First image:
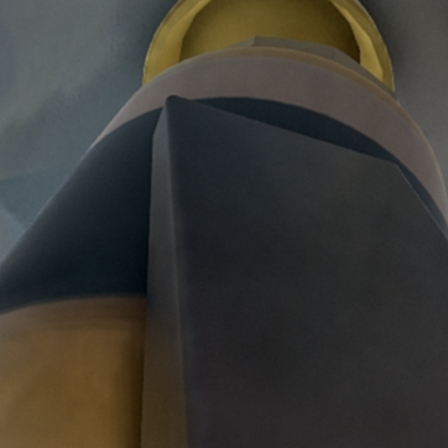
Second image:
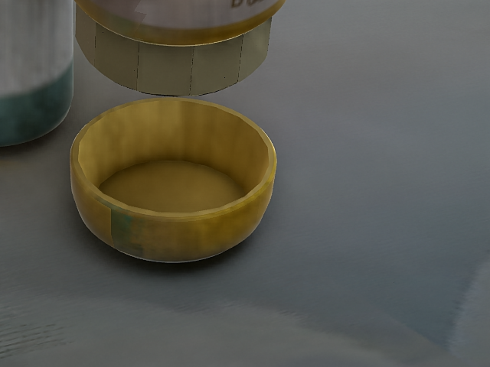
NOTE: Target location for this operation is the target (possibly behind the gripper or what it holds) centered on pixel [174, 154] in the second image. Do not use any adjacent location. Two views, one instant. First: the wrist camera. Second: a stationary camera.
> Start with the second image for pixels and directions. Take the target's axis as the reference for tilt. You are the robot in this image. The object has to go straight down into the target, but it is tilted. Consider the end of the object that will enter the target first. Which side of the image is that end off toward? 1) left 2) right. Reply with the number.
1

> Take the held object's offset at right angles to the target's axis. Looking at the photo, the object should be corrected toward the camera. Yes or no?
Yes

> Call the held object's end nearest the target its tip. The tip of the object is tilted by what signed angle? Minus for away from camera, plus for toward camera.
-5°

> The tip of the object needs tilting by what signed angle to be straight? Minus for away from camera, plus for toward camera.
+5°

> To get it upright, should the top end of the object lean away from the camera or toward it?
away

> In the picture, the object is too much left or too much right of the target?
Too much left
